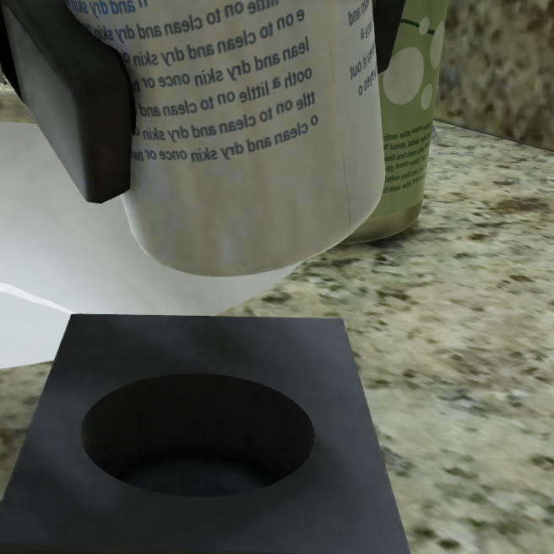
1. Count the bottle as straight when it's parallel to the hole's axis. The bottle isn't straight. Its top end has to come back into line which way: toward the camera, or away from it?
away
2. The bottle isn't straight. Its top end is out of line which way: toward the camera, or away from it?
toward
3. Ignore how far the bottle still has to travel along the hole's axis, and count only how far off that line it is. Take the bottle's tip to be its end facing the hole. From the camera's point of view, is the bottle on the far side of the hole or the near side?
The far side
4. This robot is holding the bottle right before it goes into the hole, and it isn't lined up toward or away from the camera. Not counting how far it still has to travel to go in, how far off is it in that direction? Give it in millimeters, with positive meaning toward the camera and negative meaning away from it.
-3 mm
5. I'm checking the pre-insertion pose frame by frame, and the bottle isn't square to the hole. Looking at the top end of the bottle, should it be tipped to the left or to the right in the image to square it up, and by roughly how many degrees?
To the right, about 13°
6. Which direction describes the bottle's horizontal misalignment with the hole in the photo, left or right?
Right
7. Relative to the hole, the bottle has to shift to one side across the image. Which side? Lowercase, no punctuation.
left
